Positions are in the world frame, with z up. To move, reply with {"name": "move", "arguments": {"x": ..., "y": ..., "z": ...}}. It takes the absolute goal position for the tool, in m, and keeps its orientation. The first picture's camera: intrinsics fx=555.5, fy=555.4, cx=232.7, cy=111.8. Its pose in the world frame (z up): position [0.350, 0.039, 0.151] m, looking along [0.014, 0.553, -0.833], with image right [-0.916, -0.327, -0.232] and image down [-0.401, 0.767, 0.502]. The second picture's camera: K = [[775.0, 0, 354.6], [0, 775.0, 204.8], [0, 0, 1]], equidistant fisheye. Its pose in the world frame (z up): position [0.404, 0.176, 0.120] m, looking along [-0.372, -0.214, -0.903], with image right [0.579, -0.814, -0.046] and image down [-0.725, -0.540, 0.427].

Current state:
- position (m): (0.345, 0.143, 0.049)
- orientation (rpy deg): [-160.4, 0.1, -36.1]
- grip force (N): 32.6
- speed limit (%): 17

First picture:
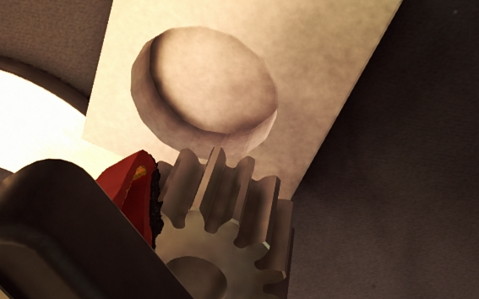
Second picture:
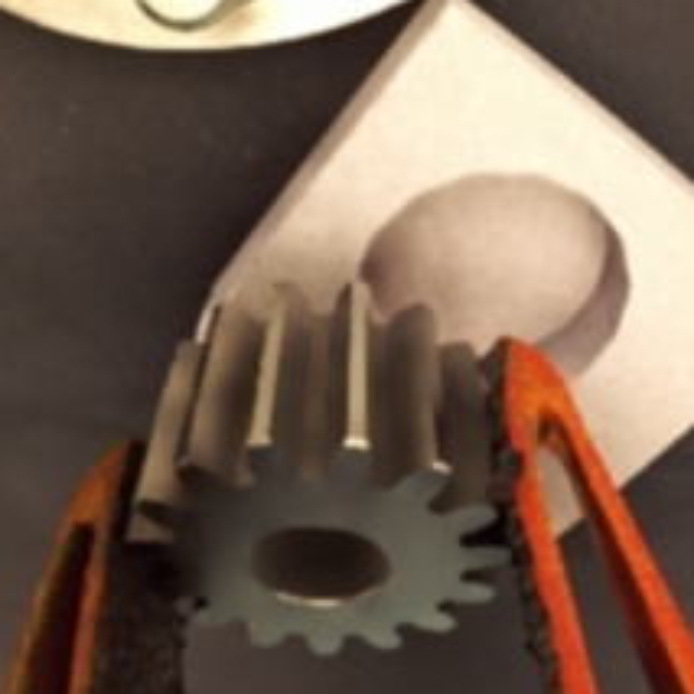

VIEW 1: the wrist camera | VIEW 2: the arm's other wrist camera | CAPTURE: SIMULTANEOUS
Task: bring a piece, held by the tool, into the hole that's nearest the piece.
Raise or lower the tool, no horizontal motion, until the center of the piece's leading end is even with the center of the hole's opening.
{"name": "move", "arguments": {"x": 0.345, "y": 0.143, "z": 0.027}}
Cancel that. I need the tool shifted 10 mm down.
{"name": "move", "arguments": {"x": 0.345, "y": 0.143, "z": 0.039}}
